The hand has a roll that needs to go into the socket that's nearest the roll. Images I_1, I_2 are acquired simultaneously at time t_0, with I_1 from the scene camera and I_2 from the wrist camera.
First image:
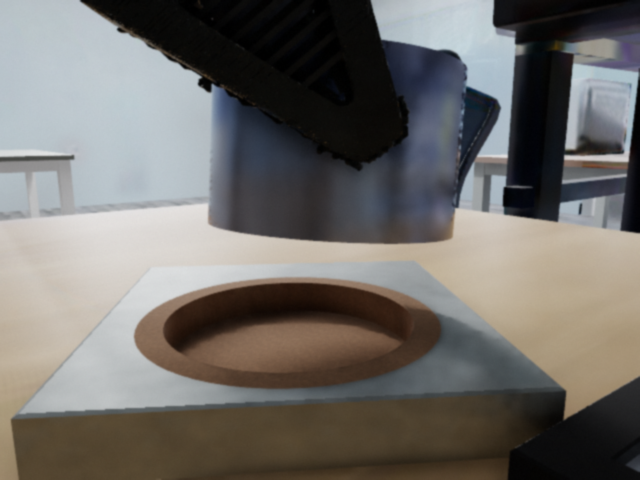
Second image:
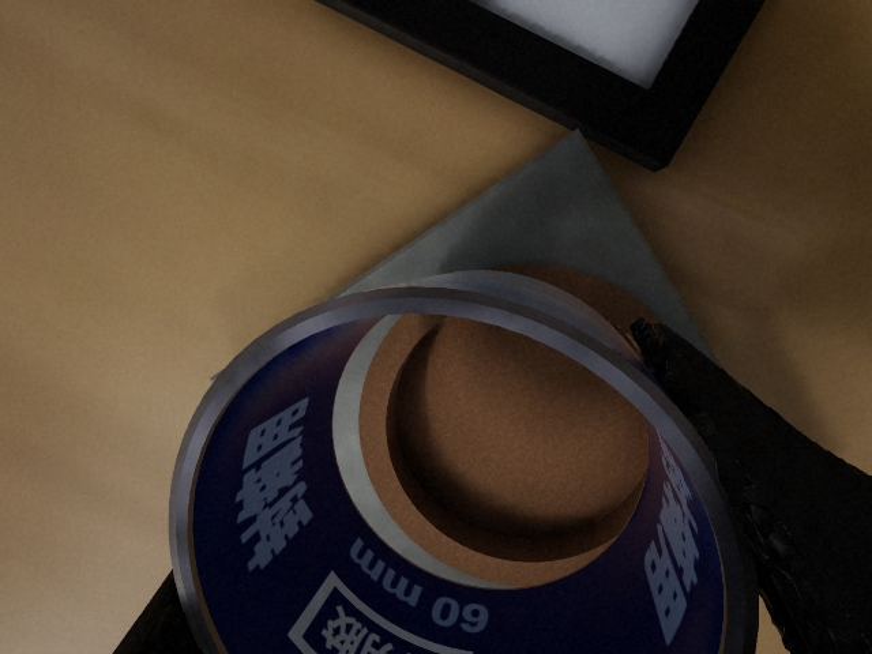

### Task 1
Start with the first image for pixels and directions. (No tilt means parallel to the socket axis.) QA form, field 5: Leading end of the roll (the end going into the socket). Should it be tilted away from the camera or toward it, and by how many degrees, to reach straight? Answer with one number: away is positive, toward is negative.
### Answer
4°
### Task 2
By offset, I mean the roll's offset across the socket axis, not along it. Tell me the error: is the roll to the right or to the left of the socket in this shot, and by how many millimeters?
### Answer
To the right, 14.1 millimeters
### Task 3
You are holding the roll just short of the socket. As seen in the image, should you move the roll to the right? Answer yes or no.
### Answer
No
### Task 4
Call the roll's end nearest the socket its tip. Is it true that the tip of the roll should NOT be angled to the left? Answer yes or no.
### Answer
yes
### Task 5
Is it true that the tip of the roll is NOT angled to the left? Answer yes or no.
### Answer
no
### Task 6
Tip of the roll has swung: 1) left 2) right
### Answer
1
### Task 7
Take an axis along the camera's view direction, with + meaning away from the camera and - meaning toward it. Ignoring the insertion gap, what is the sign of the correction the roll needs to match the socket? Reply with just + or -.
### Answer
-
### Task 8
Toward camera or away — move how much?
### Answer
5.8 mm toward the camera.
